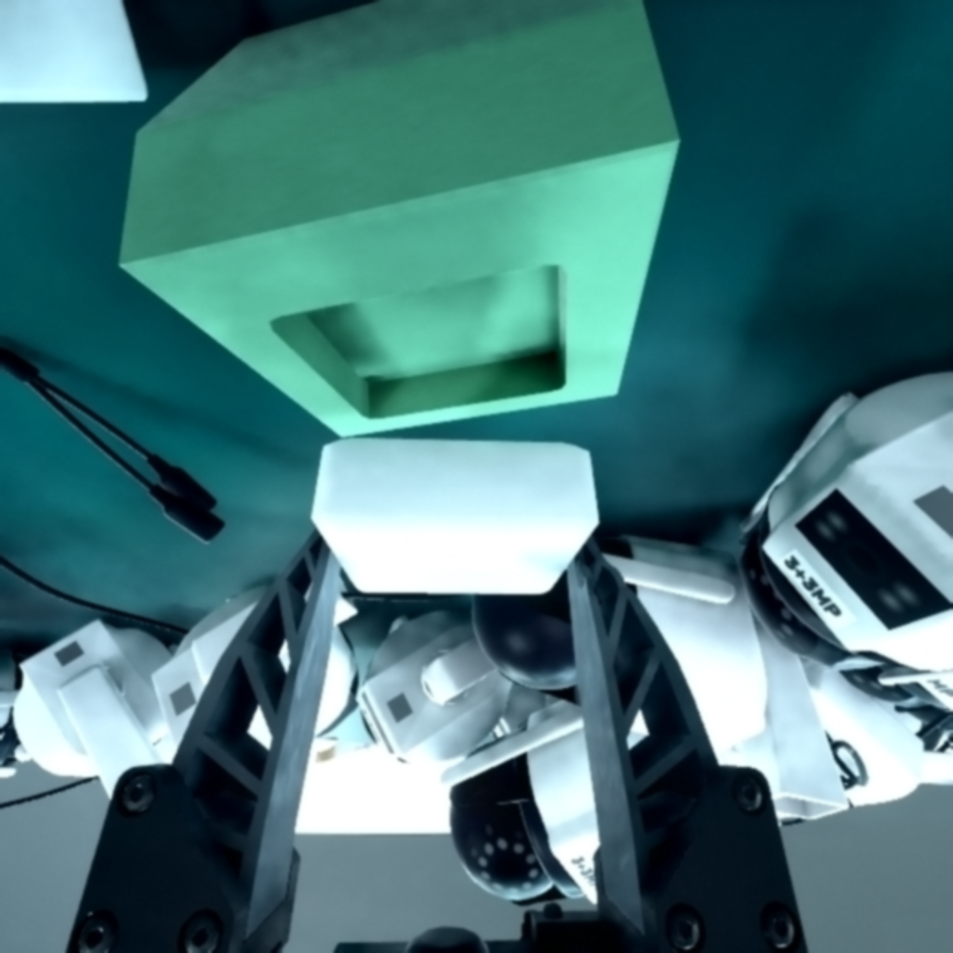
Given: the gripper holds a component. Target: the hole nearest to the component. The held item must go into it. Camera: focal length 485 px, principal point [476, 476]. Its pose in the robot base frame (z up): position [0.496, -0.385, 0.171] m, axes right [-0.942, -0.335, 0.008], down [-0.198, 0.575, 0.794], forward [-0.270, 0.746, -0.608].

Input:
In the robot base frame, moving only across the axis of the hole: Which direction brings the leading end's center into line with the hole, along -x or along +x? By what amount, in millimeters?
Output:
5.6 mm +x

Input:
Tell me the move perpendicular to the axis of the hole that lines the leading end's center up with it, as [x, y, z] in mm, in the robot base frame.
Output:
[5.6, -13.2, 5.6]

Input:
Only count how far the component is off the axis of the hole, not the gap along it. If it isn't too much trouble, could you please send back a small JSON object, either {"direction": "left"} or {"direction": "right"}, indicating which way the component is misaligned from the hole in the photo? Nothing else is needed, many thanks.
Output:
{"direction": "right"}

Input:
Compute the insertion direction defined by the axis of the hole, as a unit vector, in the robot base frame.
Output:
[0.20, -0.31, -0.93]

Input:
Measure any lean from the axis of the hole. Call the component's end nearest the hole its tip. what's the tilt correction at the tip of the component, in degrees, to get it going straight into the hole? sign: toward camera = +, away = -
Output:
+12°

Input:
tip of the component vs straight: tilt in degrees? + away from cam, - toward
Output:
+12°

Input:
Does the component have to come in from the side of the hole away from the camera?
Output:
Yes

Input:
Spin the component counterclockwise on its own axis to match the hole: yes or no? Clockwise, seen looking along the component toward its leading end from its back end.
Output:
Yes

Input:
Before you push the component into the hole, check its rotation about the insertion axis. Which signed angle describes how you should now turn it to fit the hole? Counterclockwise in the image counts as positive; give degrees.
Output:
+14°

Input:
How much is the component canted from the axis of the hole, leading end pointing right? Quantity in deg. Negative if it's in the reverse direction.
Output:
5

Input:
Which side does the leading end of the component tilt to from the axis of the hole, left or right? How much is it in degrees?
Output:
5 deg right

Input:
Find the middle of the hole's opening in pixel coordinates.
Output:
[441, 361]

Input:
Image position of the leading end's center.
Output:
[456, 488]

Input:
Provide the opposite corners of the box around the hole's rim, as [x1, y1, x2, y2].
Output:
[261, 260, 566, 420]

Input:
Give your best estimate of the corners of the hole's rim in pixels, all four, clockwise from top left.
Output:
[261, 319], [566, 260], [565, 389], [367, 420]

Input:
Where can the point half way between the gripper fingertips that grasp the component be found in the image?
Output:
[457, 505]

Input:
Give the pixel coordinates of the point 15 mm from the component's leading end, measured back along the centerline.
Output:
[455, 543]

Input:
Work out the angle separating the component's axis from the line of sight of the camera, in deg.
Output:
64

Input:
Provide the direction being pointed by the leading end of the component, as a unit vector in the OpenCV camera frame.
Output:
[-0.01, -0.88, 0.47]

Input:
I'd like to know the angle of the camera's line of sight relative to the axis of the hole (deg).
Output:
60

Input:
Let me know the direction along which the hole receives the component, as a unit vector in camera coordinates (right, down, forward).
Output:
[-0.09, -0.96, 0.28]

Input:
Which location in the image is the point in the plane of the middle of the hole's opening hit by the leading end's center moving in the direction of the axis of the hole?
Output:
[448, 389]
